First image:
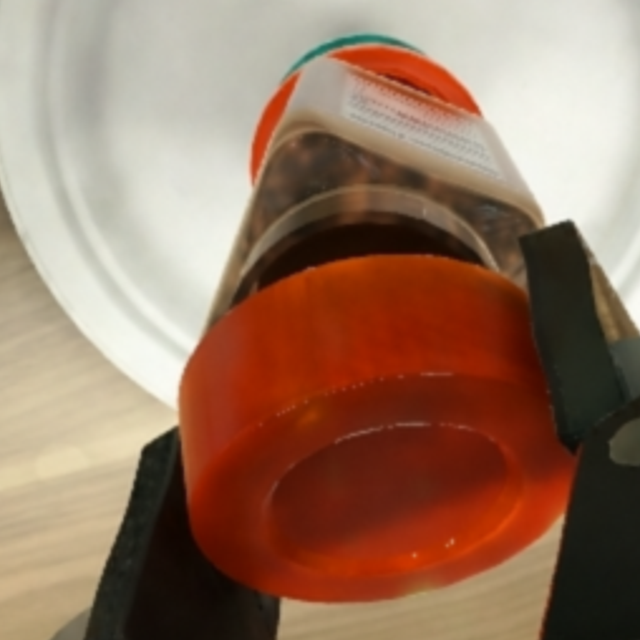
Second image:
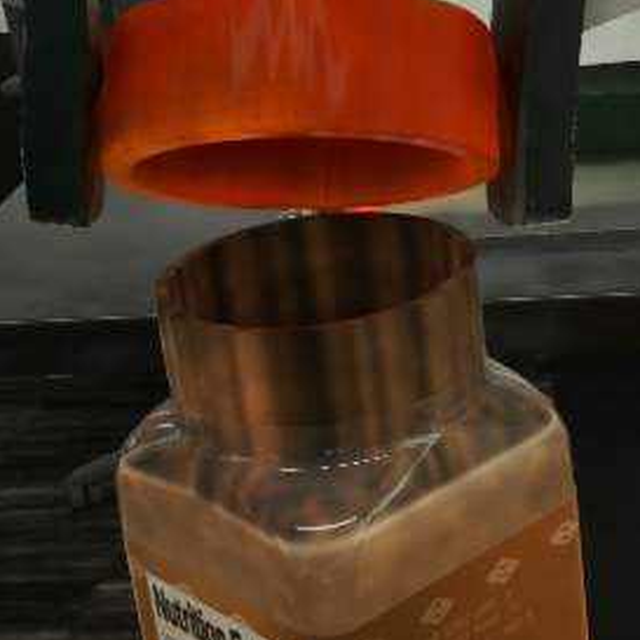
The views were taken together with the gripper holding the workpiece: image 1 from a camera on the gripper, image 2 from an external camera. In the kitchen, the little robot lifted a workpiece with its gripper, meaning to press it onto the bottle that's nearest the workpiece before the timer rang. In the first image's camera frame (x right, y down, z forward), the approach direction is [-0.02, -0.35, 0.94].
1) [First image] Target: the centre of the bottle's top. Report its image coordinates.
x=370, y=355
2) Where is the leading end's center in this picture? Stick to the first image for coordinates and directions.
x=369, y=389
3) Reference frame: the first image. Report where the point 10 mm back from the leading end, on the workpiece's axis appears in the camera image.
x=384, y=459
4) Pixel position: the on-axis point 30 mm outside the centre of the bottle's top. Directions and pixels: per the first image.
x=370, y=461
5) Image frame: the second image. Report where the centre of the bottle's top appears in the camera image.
x=315, y=267
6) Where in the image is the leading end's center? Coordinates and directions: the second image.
x=303, y=174
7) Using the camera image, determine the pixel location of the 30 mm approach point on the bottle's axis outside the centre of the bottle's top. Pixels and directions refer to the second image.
x=281, y=11
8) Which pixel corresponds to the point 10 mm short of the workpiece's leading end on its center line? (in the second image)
x=302, y=88
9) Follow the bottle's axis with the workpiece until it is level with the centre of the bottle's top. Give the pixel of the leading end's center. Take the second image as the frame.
x=316, y=267
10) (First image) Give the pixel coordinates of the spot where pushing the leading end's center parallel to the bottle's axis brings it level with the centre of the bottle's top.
x=369, y=355
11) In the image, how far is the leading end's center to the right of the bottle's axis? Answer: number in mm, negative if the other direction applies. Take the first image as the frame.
0
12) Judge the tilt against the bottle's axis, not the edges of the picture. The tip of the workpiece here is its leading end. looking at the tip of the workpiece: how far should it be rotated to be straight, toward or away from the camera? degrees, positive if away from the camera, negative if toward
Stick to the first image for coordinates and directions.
+29°
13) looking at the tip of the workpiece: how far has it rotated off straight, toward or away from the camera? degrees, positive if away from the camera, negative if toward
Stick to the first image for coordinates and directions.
-29°
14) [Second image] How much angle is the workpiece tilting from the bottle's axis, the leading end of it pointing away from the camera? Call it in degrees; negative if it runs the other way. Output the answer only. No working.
-29
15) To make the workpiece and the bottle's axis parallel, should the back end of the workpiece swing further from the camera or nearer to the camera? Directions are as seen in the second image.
nearer
